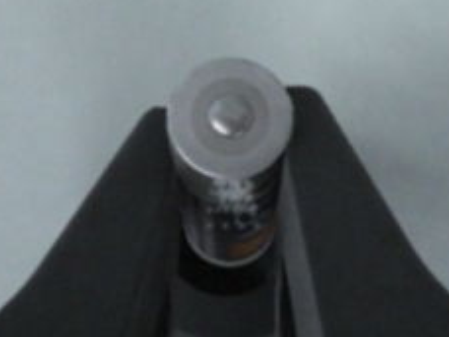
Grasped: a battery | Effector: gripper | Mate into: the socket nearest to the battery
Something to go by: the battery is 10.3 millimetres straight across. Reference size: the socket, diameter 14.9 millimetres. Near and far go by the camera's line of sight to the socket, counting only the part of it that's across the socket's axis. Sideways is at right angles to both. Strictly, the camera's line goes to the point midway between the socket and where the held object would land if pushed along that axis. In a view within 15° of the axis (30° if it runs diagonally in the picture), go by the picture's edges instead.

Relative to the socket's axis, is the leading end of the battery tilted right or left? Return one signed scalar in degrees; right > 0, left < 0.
4
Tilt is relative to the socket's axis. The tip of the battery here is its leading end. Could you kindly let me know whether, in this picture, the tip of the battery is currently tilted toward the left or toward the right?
The tip is tilted toward the right.
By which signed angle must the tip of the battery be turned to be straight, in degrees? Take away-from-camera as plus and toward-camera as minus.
-19°
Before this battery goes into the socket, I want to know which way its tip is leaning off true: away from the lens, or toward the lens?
Away from the lens
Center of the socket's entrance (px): (222, 232)
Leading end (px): (230, 220)
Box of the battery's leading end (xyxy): [184, 174, 275, 267]
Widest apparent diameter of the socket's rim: 131 px
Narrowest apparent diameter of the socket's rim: 119 px
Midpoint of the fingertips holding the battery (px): (230, 145)
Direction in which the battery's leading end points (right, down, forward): [-0.02, 0.45, 0.89]
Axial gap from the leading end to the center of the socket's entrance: 2.7 mm
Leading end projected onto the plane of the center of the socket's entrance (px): (225, 231)
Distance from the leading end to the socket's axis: 0.3 mm
